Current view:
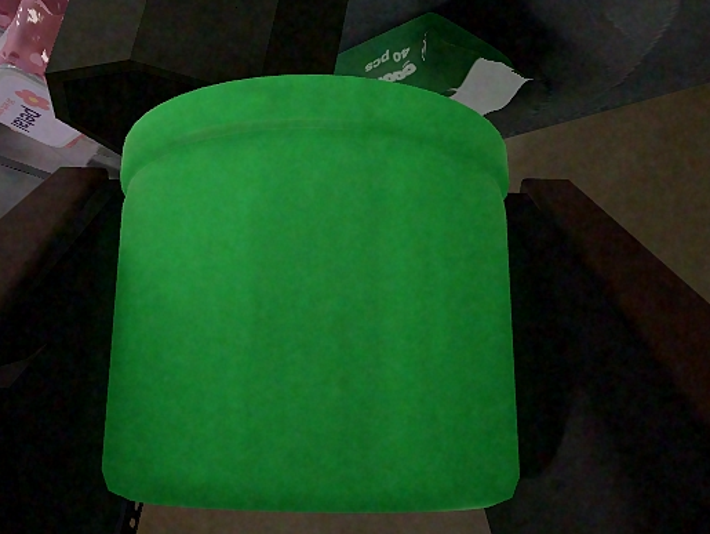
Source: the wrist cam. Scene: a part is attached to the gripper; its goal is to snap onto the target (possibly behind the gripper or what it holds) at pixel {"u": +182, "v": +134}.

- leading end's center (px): [314, 165]
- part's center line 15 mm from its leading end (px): [311, 351]
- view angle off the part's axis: 68°
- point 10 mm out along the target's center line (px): [155, 240]
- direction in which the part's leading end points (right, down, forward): [0.02, -0.95, 0.33]
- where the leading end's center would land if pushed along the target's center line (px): [319, 138]
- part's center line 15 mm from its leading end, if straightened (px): [279, 349]
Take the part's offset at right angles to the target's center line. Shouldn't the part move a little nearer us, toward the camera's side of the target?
No
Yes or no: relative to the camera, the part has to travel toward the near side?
No
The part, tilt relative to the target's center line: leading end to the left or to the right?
left
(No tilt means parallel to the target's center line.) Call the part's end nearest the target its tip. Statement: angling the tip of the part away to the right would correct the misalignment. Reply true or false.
true
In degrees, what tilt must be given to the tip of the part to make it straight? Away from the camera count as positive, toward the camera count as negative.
-3°
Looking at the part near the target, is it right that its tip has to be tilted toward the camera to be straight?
Yes
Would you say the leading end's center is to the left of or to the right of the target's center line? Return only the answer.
right
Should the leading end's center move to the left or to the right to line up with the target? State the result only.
left
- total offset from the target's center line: 13.1 mm
